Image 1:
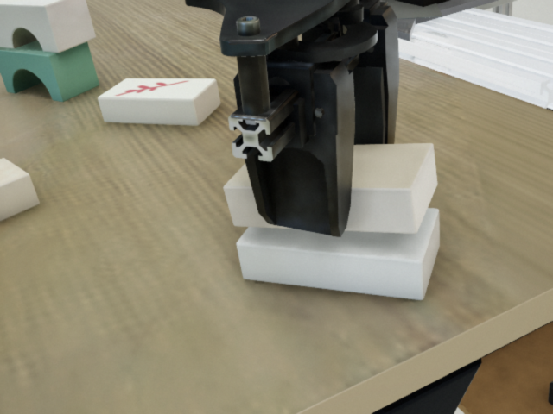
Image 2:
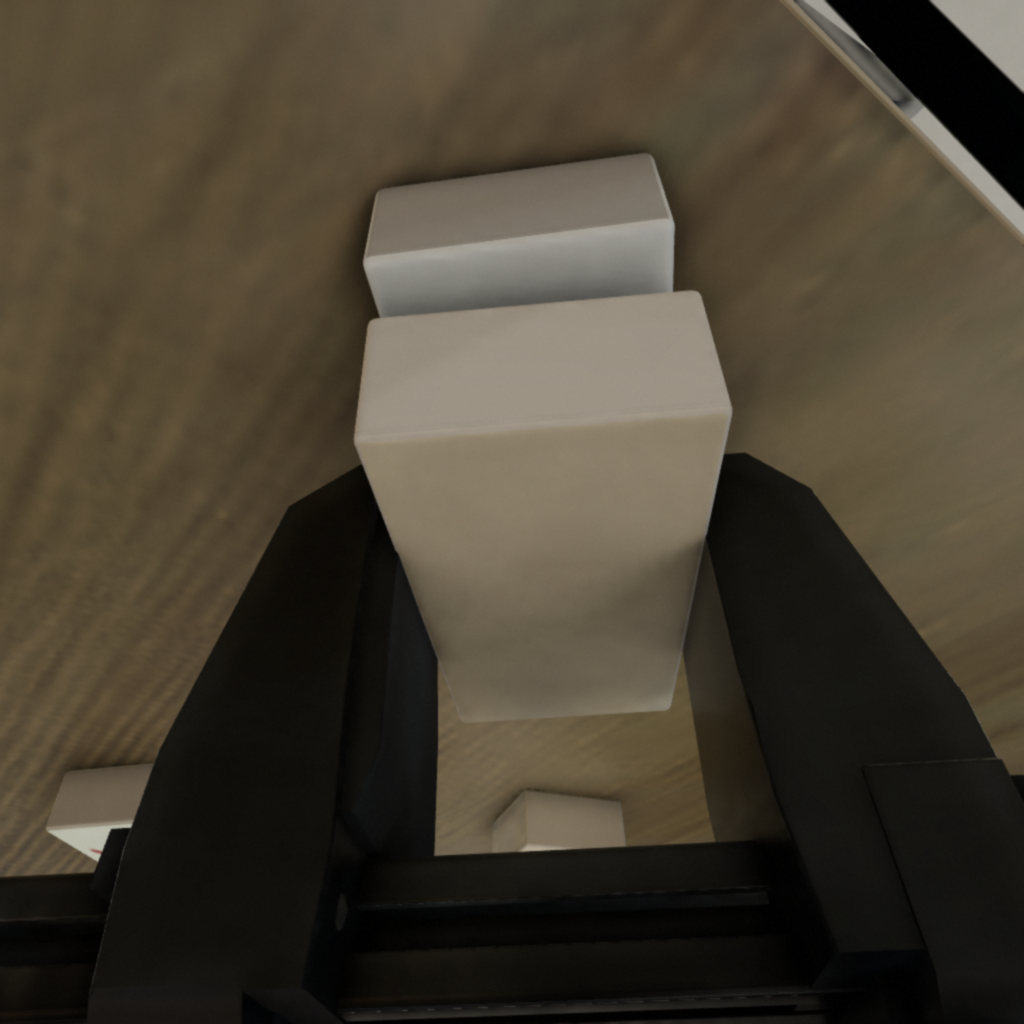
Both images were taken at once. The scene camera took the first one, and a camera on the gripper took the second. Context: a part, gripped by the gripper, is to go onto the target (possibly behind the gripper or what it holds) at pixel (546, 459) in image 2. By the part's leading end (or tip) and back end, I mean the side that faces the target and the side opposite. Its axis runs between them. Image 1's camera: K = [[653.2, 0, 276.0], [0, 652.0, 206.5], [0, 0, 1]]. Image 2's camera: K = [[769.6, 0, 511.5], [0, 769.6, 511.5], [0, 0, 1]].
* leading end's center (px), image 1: (334, 206)
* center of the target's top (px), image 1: (337, 225)
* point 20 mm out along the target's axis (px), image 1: (331, 170)
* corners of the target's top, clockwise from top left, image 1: (268, 195), (440, 207), (423, 261), (234, 243)
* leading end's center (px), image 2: (548, 504)
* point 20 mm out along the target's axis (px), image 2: (557, 592)
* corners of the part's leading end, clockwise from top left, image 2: (366, 315), (701, 285), (656, 616), (460, 630)
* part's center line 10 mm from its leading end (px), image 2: (553, 576)
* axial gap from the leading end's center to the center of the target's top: 7.0 mm
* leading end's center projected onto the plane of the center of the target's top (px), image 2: (545, 462)
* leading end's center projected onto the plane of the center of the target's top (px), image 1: (336, 224)

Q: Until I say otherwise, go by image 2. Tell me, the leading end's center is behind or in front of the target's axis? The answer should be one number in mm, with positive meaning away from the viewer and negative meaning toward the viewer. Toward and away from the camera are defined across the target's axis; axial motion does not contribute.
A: +0.5

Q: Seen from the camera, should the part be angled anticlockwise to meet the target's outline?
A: Yes

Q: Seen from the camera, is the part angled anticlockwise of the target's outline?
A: No
